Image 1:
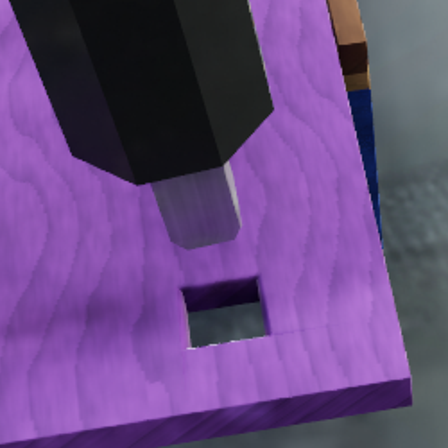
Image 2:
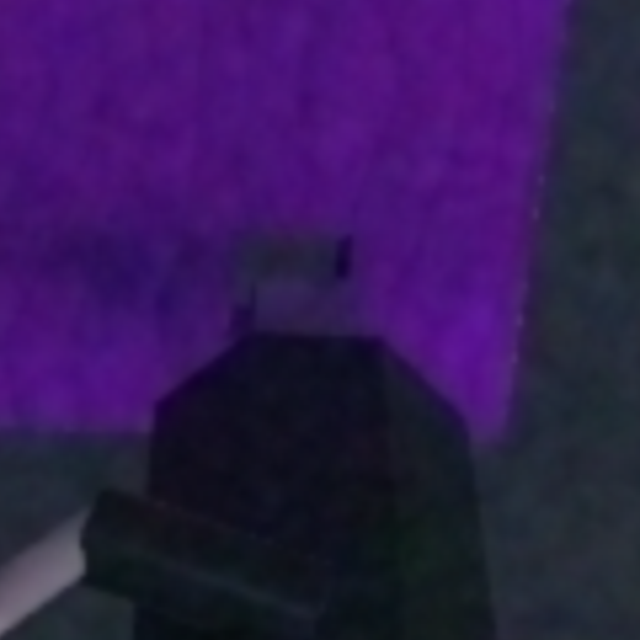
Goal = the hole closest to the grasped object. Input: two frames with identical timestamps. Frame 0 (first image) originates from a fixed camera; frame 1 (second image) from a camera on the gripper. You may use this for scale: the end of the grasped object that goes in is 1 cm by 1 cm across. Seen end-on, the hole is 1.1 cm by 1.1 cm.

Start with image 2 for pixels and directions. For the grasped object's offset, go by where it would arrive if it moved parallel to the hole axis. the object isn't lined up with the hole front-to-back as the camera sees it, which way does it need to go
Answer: back, away from the camera
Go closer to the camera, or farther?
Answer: Farther.
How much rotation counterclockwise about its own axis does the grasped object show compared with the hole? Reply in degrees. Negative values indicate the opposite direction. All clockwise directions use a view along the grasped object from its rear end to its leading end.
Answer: +2
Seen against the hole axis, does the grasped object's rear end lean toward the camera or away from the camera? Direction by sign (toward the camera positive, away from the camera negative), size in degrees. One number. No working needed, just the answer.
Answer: -2
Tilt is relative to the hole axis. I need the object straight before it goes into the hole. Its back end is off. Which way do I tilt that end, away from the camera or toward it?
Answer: Toward the camera.
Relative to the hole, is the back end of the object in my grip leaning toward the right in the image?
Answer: No
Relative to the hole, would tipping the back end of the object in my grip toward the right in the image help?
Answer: Yes
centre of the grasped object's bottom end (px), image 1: (208, 227)
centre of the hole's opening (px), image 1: (222, 309)
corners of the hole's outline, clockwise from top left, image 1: (179, 286), (258, 273), (267, 333), (185, 346)
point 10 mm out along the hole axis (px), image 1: (212, 261)
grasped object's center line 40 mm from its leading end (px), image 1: (138, 9)
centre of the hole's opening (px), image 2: (287, 287)
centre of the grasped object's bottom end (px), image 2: (302, 307)
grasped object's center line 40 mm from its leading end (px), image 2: (308, 585)
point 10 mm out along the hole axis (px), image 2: (296, 337)
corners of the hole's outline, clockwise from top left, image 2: (234, 234), (350, 238), (339, 338), (226, 334)
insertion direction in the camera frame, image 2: [-0.04, -0.44, 0.89]
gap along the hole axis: 12 mm
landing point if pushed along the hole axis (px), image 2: (292, 247)
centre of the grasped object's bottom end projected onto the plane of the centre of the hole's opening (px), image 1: (220, 286)
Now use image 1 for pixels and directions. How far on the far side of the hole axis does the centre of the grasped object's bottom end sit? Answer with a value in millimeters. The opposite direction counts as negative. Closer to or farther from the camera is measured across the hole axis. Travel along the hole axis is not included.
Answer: +5
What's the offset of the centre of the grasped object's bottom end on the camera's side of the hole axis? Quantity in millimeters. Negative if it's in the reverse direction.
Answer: -5
